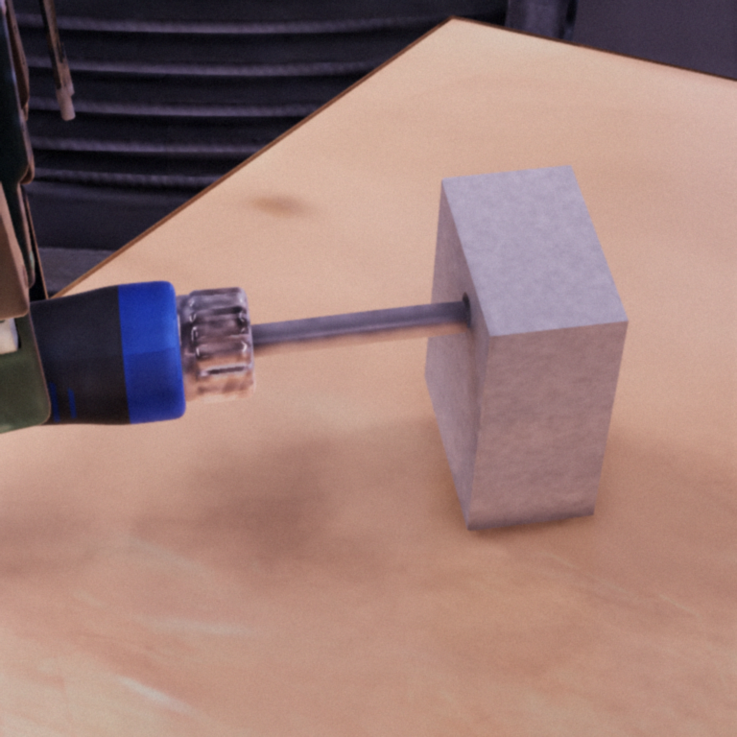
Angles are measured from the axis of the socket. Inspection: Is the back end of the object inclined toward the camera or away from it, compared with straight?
The back end is inclined 5° away from the camera.
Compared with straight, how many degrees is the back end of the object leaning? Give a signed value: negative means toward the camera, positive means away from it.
+5°
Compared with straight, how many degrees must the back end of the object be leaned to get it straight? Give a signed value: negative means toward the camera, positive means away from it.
-5°
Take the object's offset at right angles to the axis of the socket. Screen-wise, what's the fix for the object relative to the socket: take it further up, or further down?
Take it further up on the screen.
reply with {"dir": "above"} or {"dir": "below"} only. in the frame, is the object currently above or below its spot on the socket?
{"dir": "below"}
